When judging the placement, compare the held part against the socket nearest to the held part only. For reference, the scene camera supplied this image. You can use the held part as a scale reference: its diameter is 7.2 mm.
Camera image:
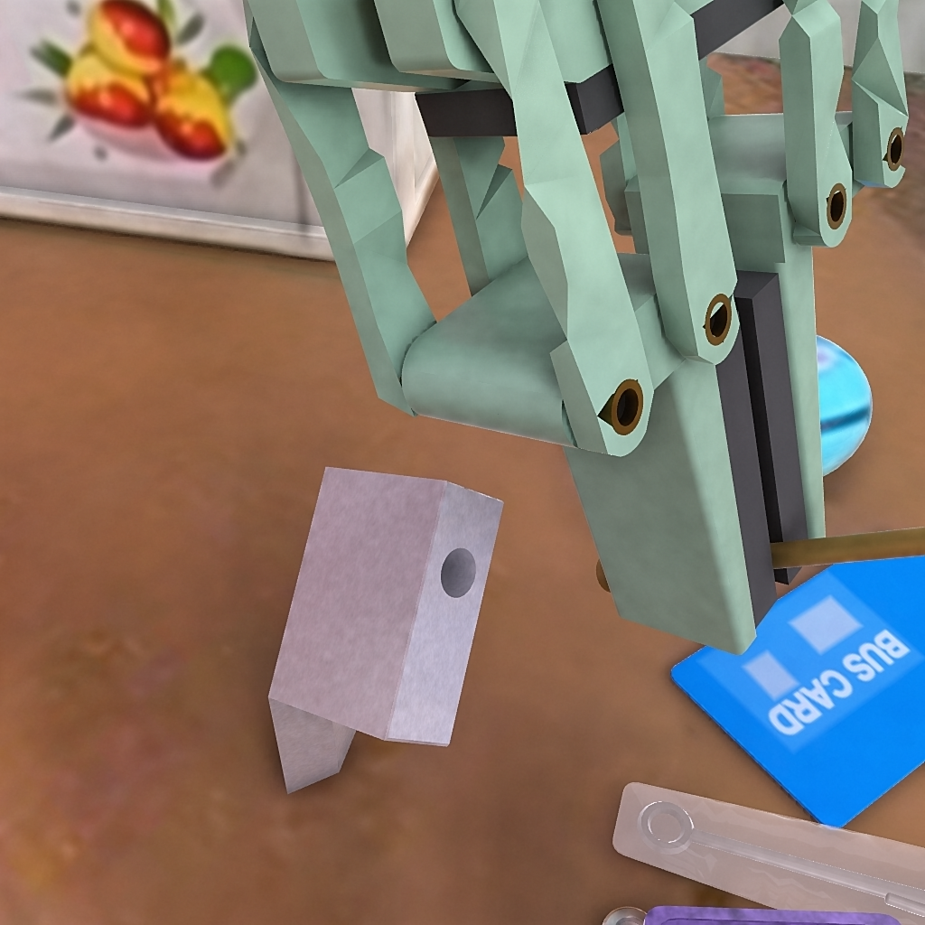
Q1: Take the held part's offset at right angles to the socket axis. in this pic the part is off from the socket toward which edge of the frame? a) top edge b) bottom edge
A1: a
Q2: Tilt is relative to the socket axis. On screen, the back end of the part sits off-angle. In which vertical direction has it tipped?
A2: Up
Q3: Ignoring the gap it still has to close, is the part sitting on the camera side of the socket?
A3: No
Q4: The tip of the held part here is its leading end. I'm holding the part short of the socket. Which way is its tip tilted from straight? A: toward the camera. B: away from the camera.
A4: B
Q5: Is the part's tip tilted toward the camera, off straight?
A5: No.
